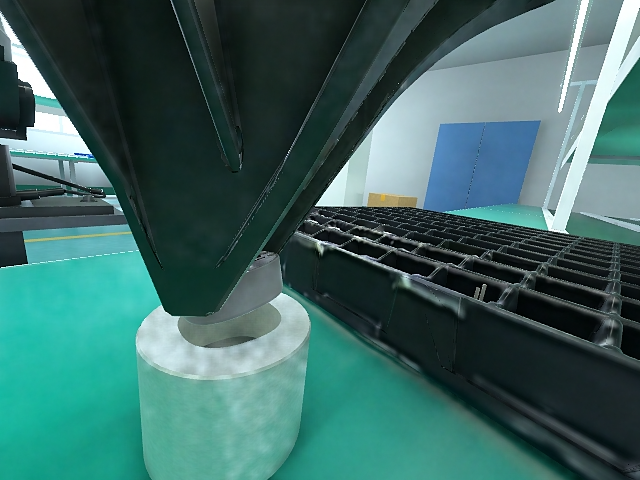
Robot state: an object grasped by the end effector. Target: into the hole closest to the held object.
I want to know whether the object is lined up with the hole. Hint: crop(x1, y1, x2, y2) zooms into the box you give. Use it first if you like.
crop(160, 240, 340, 420)
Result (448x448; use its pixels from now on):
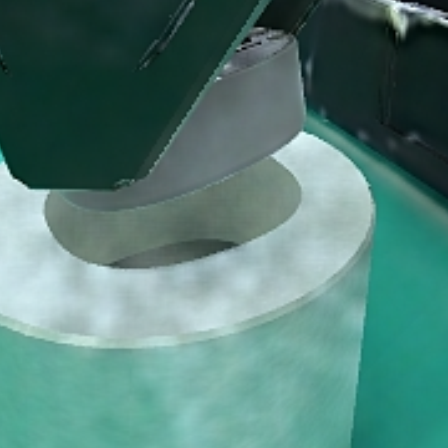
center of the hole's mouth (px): (179, 193)
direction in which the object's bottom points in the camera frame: [0.17, 0.97, 0.19]
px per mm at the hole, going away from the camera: 4.5
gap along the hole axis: 7.4 mm
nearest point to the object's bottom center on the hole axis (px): (181, 136)
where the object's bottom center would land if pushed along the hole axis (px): (186, 211)

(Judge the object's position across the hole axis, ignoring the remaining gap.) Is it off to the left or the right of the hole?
right

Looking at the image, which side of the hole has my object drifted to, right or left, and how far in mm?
Right, 0.8 mm

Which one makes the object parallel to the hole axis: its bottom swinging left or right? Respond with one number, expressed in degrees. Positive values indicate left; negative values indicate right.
+14

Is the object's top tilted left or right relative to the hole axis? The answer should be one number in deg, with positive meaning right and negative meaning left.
-14

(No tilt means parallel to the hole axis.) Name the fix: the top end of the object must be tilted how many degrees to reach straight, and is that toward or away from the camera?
7 degrees toward the camera

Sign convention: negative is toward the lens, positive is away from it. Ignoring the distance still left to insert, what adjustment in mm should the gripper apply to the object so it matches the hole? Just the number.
3.9
